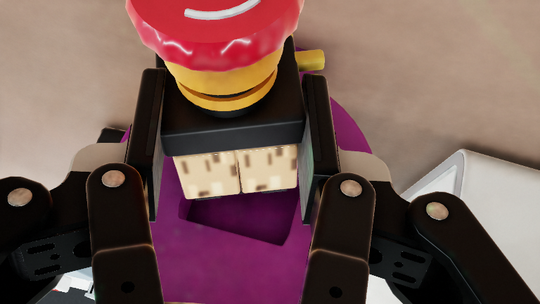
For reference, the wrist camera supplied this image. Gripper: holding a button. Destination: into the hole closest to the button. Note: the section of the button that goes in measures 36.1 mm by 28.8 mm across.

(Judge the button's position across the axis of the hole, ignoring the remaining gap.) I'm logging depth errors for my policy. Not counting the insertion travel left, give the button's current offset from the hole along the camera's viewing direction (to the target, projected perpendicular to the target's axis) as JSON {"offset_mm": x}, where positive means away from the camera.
{"offset_mm": 7}
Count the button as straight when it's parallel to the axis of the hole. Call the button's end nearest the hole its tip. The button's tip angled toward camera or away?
toward
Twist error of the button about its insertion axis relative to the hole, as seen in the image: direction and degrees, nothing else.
counterclockwise 22°
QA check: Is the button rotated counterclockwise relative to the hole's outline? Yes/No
Yes
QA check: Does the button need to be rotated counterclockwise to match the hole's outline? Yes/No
No
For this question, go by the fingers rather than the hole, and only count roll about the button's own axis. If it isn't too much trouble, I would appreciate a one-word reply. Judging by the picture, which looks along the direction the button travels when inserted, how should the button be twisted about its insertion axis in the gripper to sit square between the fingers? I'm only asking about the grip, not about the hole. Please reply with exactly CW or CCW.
CW
